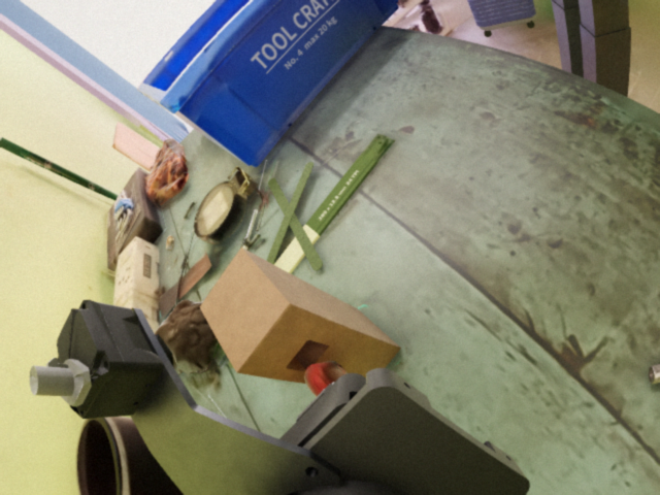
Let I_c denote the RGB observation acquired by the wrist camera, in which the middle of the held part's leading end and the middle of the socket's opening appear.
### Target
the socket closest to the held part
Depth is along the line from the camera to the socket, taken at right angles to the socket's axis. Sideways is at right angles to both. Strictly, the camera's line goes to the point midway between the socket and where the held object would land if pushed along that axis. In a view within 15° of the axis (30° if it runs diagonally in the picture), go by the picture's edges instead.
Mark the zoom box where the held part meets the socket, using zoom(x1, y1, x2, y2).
zoom(250, 300, 360, 410)
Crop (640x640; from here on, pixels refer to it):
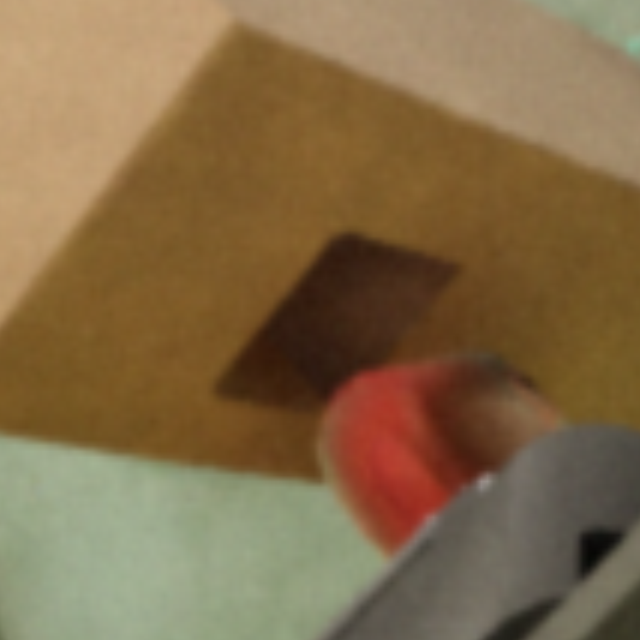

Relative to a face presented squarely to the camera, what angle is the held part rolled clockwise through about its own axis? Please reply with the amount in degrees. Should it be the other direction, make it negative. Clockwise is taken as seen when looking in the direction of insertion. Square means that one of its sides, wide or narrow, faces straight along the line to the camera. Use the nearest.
-33.6

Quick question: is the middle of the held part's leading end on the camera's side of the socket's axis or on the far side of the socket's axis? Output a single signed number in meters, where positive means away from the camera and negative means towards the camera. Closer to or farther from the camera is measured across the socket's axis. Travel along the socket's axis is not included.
0.0065

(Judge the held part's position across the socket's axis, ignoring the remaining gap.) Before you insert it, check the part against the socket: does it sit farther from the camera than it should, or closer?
Farther

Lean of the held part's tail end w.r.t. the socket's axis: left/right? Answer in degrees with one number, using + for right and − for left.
0.7

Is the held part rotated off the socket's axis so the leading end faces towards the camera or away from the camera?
Towards

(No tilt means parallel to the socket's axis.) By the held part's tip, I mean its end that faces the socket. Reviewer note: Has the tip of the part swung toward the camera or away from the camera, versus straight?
The tip has swung 8.7° toward the camera.

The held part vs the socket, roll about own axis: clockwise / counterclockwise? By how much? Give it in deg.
Counterclockwise, 12.4°

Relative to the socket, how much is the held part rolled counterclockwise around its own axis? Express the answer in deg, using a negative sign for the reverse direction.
12.4

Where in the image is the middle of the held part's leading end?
(380, 385)

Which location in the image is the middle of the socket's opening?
(338, 329)

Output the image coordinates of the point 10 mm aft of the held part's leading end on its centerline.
(442, 455)

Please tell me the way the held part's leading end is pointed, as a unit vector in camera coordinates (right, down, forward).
[-0.63, -0.55, 0.55]

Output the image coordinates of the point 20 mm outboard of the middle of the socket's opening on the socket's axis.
(454, 465)

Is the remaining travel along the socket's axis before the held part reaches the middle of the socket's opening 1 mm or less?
No

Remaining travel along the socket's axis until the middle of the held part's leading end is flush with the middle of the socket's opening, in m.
0.0044 m

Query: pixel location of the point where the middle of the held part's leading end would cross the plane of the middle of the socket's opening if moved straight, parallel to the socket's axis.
(356, 356)
